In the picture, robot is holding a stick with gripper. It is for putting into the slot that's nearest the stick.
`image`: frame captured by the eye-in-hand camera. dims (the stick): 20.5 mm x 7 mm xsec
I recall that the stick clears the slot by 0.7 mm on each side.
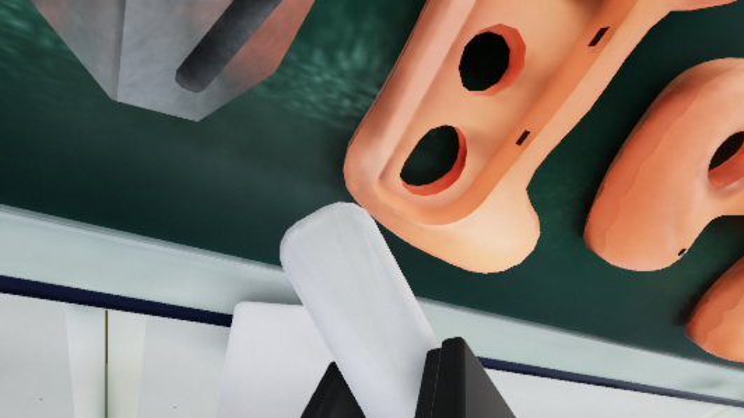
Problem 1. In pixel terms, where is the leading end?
(310, 214)
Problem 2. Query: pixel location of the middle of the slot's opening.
(230, 34)
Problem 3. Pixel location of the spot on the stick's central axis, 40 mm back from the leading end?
(404, 385)
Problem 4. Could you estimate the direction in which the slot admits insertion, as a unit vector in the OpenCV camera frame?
[-0.62, -0.78, -0.07]
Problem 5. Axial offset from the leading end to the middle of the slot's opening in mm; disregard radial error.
27.5 mm
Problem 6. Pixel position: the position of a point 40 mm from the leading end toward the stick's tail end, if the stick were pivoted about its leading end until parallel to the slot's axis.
(430, 365)
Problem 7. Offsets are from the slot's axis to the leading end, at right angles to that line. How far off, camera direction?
13.1 mm too far from the camera.
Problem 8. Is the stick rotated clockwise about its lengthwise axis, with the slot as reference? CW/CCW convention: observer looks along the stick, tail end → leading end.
Yes
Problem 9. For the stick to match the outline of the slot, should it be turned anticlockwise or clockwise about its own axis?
Anticlockwise
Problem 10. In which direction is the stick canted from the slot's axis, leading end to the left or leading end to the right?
Right
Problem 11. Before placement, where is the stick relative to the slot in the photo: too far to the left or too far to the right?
It's too far to the left.
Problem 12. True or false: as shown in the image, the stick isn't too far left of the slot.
False
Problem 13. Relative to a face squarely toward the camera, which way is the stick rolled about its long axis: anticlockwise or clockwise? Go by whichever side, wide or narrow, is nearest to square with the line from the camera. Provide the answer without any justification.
Anticlockwise
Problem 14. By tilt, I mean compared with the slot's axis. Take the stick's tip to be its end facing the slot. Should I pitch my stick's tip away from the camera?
No.
